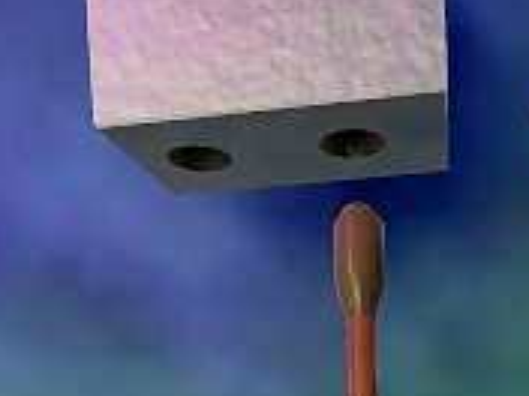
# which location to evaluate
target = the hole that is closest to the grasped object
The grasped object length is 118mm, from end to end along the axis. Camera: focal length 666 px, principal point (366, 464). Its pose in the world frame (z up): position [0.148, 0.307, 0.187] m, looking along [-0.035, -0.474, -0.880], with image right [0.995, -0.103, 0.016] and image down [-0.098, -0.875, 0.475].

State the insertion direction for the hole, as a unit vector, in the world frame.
[0.06, 0.90, -0.43]
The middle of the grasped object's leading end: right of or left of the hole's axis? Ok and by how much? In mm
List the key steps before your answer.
Leading end at (358, 209), hole at (352, 144)
Gap along the axis ≈ 12.4 mm
Pushed straight in, it lands at (355, 138)
Its miss has a component of 3.3 px right
Scale that way ≈ 5.6 px/mm
Offset = 3.3 / 5.6 = 0.6 mm
Answer: 0.6 mm right
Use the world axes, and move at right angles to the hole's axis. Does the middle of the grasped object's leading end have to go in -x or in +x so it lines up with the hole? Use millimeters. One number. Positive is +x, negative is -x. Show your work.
Move right ≈ -0.6 mm, along [1.00, -0.07, 0.00]
Move away from the camera ≈ 2.4 mm, along [-0.03, -0.43, -0.90]
x: -0.6 × 1.0 + 2.4 × -0.03 = -0.7 mm
Answer: -0.7
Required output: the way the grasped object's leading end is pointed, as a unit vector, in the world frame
[0.07, 0.82, -0.58]
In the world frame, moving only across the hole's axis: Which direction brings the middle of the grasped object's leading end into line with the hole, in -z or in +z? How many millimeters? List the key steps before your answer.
Move right ≈ -0.6 mm, along [1.00, -0.07, 0.00]
Move away from the camera ≈ 2.4 mm, along [-0.03, -0.43, -0.90]
z: -0.6 × 0.0 + 2.4 × -0.9 = -2.2 mm
Answer: 2.2 mm -z
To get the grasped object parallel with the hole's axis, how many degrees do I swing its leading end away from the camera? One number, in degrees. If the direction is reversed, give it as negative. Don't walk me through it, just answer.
-10
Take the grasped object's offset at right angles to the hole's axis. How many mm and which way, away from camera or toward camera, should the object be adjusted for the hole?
2.4 mm away from the camera.
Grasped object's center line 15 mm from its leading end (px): (360, 290)
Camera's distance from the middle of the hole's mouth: 13.3 cm
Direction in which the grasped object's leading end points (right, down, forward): [-0.03, -0.99, 0.12]
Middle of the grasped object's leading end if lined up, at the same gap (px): (355, 214)
